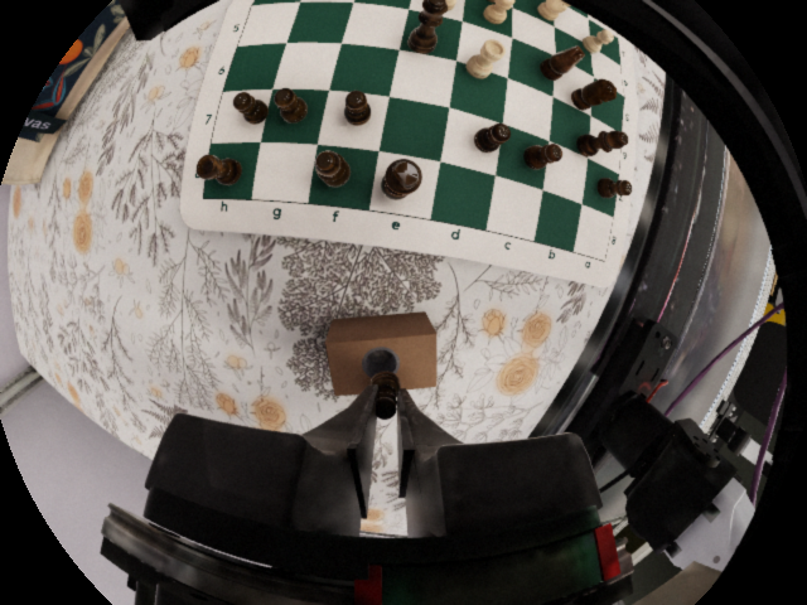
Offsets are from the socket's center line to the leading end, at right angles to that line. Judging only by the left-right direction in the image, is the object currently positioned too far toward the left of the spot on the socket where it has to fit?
No

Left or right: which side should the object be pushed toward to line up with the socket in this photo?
left

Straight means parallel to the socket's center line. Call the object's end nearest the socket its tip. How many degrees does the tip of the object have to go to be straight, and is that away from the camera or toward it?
4°, toward the camera

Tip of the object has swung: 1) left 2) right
2

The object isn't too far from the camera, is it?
Yes, it is.

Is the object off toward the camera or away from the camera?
away from the camera
